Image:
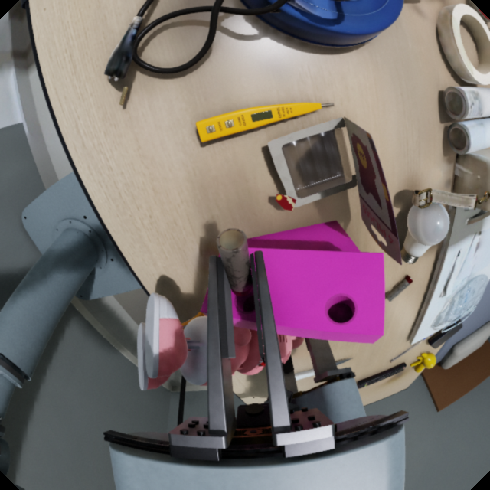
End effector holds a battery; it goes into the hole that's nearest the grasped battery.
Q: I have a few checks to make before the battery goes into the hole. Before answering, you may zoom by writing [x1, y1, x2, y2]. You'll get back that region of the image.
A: [200, 230, 300, 330]
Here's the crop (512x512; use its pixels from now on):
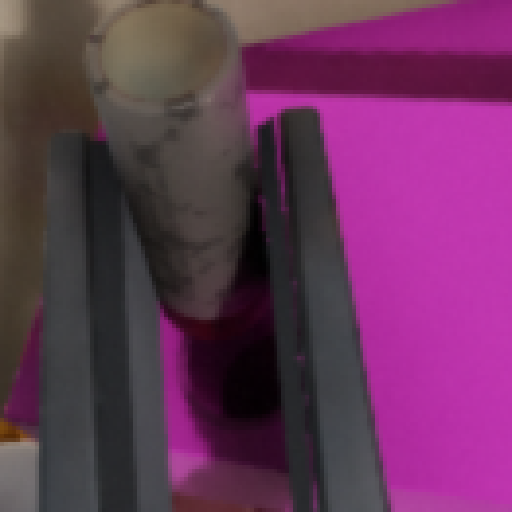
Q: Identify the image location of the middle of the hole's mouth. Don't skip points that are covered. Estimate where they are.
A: (249, 357)
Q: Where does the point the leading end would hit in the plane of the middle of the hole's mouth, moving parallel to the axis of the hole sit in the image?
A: (242, 325)
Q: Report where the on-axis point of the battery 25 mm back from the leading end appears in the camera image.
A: (193, 193)
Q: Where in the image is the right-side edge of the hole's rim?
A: (313, 348)
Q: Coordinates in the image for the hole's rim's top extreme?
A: (248, 296)
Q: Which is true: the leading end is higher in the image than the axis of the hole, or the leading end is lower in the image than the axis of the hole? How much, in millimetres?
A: 4.6 mm higher
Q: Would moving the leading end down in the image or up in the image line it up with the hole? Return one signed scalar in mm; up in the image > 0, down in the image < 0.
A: -4.6
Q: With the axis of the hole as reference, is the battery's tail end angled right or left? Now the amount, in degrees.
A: 14° right
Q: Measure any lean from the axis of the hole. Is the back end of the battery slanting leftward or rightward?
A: It slants rightward.
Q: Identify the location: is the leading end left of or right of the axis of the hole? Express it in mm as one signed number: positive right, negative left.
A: -0.9
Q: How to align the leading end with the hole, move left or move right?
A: Right
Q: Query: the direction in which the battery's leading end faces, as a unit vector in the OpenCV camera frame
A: [0.09, 0.59, 0.80]
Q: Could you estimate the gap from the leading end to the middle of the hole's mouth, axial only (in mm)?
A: 10.6
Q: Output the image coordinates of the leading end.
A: (216, 294)
